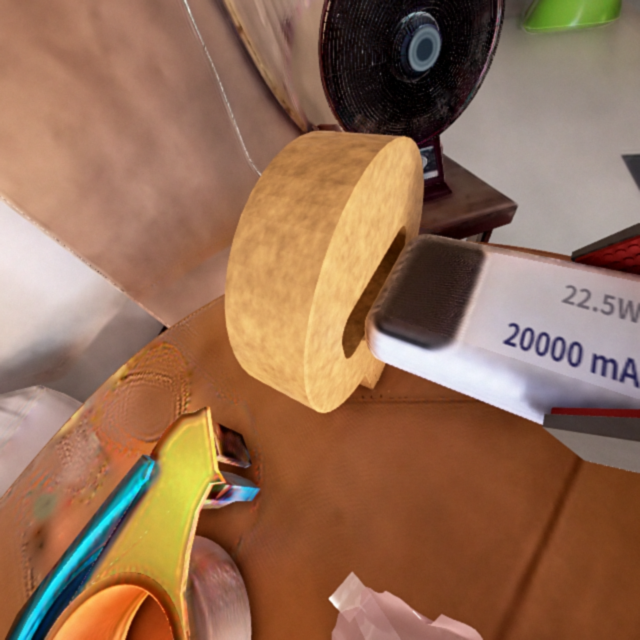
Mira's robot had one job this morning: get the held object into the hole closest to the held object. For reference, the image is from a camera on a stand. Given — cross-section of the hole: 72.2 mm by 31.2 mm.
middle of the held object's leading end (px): [385, 289]
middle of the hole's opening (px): [377, 290]
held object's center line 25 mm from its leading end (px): [435, 303]
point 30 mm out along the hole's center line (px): [441, 309]
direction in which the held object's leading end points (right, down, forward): [-0.86, -0.32, 0.40]

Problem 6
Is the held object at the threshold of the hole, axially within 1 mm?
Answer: yes
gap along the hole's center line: 0.8 mm
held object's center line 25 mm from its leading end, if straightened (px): [435, 303]

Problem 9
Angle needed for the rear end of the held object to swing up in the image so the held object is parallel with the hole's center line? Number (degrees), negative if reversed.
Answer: -0.5

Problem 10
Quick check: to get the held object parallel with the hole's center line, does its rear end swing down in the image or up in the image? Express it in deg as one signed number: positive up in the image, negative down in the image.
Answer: -0.5

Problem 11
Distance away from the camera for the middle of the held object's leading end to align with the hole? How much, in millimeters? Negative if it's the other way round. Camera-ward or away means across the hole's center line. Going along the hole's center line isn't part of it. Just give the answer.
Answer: -11.1

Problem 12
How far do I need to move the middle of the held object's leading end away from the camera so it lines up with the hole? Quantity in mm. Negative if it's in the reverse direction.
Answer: -11.1
